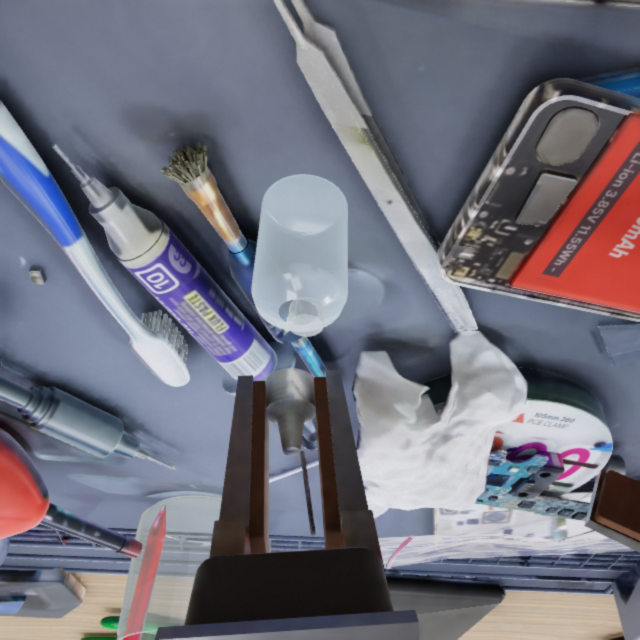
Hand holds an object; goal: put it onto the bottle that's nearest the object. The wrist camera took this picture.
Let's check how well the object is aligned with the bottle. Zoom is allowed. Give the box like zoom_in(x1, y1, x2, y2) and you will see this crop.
zoom_in(160, 250, 390, 480)
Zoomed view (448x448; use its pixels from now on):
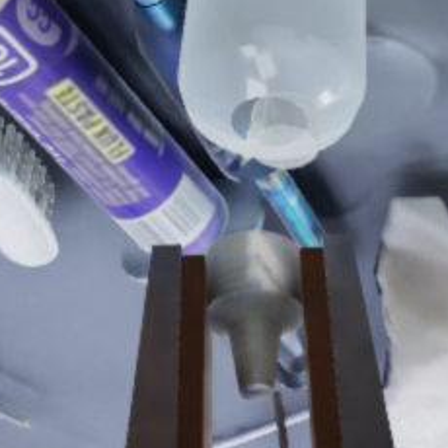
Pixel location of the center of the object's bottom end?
(254, 259)
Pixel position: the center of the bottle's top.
(284, 147)
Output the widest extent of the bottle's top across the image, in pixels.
69
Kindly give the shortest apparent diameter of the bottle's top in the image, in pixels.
44
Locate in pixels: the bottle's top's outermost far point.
(283, 169)
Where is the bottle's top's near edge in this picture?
(285, 125)
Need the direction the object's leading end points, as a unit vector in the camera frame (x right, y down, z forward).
[-0.04, -0.76, 0.64]
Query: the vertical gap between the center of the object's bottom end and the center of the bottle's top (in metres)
0.0177
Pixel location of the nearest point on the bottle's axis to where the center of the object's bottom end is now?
(280, 252)
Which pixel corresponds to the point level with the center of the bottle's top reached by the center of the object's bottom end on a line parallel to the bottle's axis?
(259, 155)
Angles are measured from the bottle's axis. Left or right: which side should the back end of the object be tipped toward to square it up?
Left
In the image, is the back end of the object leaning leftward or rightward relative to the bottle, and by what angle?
Rightward, 3°
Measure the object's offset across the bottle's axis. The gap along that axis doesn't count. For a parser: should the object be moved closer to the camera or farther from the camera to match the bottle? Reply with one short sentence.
It should be moved closer to the camera.
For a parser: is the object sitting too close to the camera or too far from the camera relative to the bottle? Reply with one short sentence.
It is too far from the camera.
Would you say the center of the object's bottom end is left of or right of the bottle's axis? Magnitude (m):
0.0034 m left
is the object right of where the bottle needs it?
no
